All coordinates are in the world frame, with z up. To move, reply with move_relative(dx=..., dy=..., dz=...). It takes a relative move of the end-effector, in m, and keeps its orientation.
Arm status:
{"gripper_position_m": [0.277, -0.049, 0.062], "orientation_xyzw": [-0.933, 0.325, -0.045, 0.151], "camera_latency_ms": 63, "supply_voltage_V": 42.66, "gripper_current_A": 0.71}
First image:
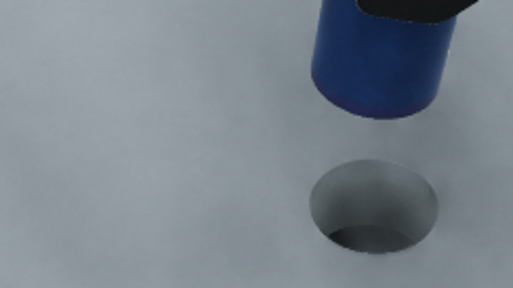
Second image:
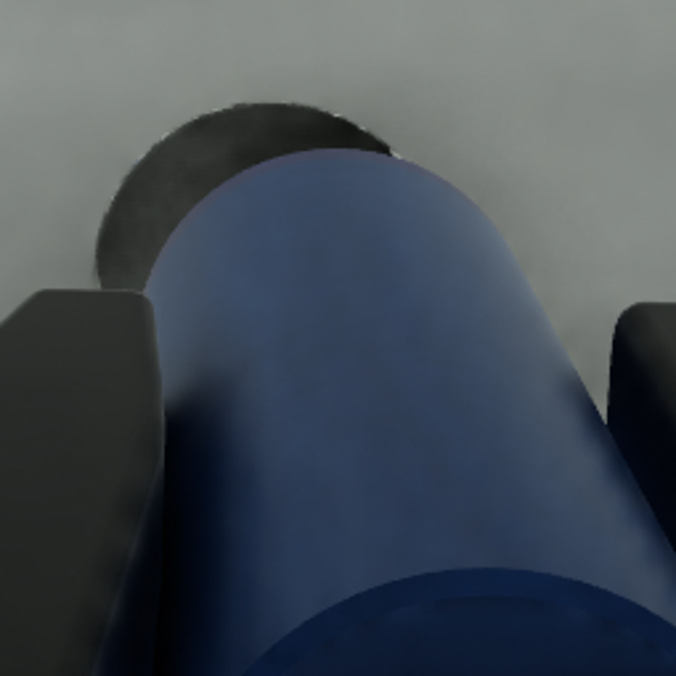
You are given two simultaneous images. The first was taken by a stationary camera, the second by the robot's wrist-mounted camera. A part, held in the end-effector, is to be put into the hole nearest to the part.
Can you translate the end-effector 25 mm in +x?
move_relative(dx=0.025, dy=0.000, dz=0.000)
